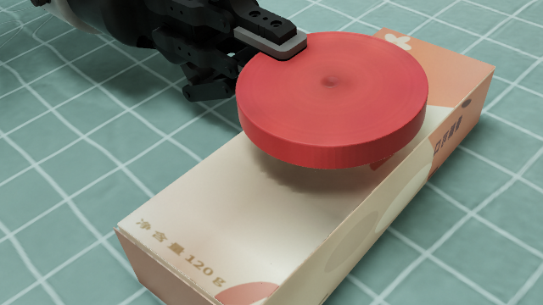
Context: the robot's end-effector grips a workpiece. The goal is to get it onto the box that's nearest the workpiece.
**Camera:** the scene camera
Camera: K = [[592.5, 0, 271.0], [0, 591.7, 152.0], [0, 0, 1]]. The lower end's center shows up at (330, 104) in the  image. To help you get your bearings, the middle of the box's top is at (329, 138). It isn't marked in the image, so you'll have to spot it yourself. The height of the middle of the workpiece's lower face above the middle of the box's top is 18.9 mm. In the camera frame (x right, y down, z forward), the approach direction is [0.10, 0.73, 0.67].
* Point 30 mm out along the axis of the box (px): (327, 94)
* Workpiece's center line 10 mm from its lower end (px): (330, 89)
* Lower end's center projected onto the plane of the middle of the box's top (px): (331, 132)
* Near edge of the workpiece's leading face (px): (333, 169)

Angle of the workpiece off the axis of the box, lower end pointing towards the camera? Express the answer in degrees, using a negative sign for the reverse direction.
0
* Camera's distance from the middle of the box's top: 32.1 cm
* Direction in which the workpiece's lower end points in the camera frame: [0.07, 0.73, 0.68]

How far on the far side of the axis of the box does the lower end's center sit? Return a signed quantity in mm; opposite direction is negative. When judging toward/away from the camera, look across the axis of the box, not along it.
5.2

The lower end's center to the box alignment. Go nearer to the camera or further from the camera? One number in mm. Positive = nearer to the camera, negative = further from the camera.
5.2
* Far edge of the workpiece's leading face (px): (328, 53)
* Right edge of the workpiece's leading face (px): (424, 101)
